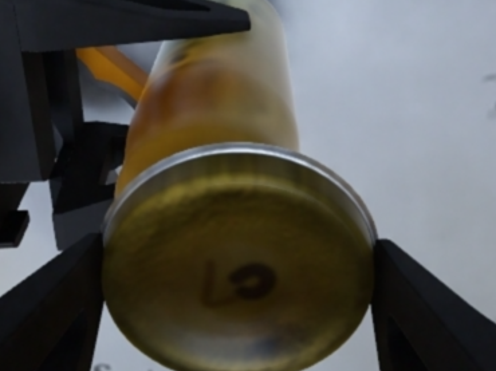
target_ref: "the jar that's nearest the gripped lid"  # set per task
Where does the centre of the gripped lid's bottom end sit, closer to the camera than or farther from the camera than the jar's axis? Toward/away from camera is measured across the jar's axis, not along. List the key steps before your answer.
Leading end at (239, 257), jar at (205, 216)
Gap along the axis ≈ 30.8 mm
Pushed straight on, it lands at (242, 172)
Its miss has a component of 46.4 px closer to the camera
Scale that way ≈ 3.01 px/mm
Offset = 46.4 / 3.01 = 15.4 mm
=> closer
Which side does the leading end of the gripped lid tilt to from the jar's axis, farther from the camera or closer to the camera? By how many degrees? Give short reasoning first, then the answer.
If it were straight, the gripped lid would be seen about 44° from end-on
It's seen about 42° from end-on
Its tail end leans 44 - 42 = 2° closer to the camera, so its leading end points farther from the camera
=> 2° farther
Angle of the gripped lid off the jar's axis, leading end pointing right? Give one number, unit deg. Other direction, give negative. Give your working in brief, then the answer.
Leading end at (239, 257)
10 mm back along its center line: (238, 293)
If it were straight, that would be at (237, 294)
The difference has a component of 0.5 px right
At about 5.08 px/mm, that's 0.5 / 5.08 = 0.1 mm
Its tail end leans asin(0.1 / 10) = 1° that way, so its leading end points left
=> -1
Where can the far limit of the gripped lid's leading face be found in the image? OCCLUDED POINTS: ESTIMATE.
(229, 355)
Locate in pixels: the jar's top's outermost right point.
(292, 222)
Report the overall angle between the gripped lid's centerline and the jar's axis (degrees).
2
